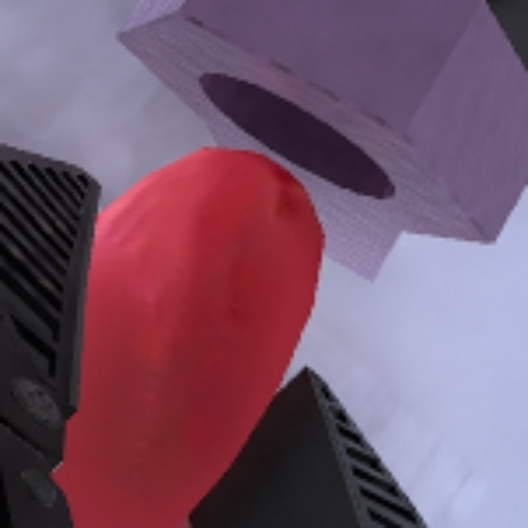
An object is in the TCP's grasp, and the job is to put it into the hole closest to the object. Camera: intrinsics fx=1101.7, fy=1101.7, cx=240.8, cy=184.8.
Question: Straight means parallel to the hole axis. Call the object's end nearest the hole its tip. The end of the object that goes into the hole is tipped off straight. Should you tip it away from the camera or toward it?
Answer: toward

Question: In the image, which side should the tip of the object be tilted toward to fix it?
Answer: Left

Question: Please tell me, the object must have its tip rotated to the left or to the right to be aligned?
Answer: To the left.
